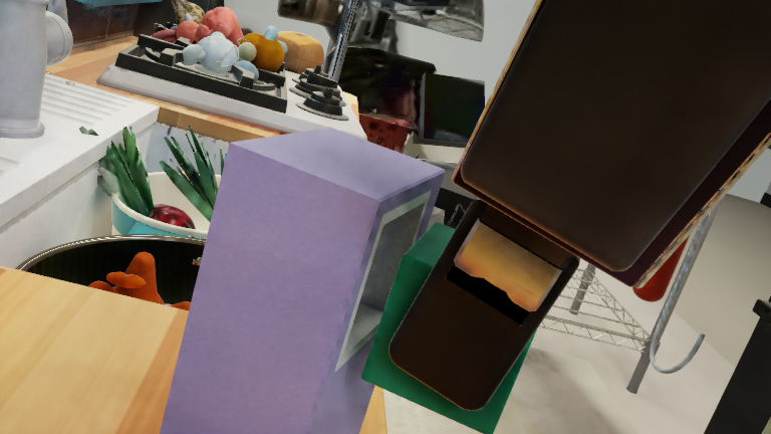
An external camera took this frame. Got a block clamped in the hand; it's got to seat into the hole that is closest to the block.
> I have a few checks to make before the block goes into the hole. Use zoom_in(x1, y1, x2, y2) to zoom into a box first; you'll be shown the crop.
zoom_in(320, 124, 630, 434)
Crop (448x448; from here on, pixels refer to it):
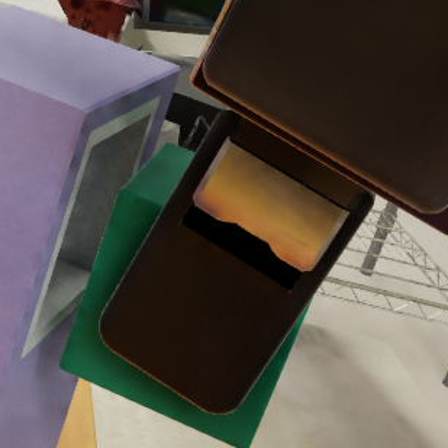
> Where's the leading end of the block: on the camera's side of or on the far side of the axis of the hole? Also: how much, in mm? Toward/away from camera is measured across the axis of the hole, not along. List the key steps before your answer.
Leading end at (114, 248), hole at (95, 218)
Gap along the axis ≈ 4.2 mm
Pushed straight in, it lands at (89, 237)
Its miss has a component of 1.5 px away from the camera
Scale that way ≈ 1.43 px/mm
Offset = 1.5 / 1.43 = 1.0 mm
Answer: Far side, 1.0 mm
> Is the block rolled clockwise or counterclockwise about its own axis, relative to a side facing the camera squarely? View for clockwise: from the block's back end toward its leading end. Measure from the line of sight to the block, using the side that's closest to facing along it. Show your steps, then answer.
Across its leading end, its midline runs from (85, 329) to (144, 162)
Square to the camera, that would run from (76, 337) to (150, 159)
So it's rolled about 24° counterclockwise
Answer: Counterclockwise
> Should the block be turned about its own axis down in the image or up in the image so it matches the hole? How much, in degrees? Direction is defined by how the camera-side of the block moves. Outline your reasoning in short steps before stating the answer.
Across its leading end, its midline runs from (85, 329) to (144, 162)
Matched to the hole, that would run from (84, 330) to (144, 161)
So it's rolled about 2° down in the image
Answer: Up, 2°
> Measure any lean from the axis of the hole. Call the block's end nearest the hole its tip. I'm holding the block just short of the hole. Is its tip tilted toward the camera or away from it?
Toward the camera.
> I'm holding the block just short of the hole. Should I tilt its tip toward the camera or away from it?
Away from the camera.
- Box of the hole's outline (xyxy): [32, 113, 151, 337]
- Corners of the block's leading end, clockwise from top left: (165, 139), (110, 294), (56, 369), (118, 189)
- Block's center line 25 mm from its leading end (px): (268, 313)
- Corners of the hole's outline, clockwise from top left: (91, 146), (151, 113), (98, 275), (32, 337)
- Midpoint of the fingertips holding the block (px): (194, 333)
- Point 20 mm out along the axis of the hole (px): (217, 268)
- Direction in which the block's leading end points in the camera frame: [-0.91, -0.37, 0.19]
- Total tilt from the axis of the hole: 4°
